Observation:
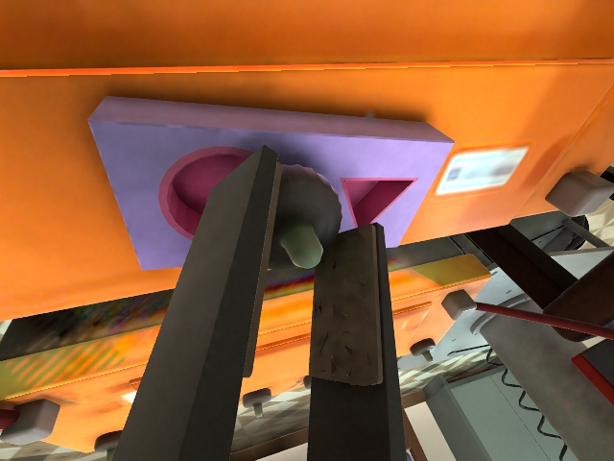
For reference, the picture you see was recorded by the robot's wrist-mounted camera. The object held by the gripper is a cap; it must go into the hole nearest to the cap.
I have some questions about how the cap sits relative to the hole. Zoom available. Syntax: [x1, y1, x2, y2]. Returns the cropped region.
[80, 110, 390, 420]
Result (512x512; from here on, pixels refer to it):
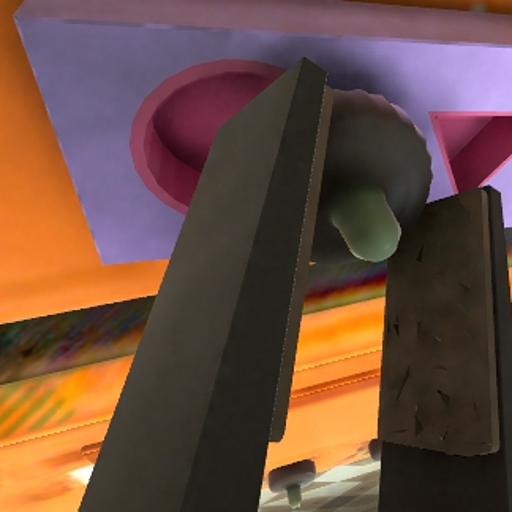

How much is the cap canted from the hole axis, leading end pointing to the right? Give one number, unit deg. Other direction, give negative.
-5

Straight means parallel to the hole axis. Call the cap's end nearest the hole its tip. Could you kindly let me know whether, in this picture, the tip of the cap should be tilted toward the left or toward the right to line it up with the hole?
The tip should be tilted toward the right.

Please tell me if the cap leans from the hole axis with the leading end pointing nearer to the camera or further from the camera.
Further

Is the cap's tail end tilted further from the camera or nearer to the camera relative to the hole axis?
Nearer
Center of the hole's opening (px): [243, 154]
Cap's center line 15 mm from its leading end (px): [361, 214]
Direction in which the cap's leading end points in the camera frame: [-0.35, -0.55, 0.76]
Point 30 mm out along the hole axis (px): [254, 261]
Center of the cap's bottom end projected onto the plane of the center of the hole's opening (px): [327, 139]
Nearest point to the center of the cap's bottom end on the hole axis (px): [246, 188]
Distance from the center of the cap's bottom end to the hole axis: 18 mm
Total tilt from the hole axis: 9°
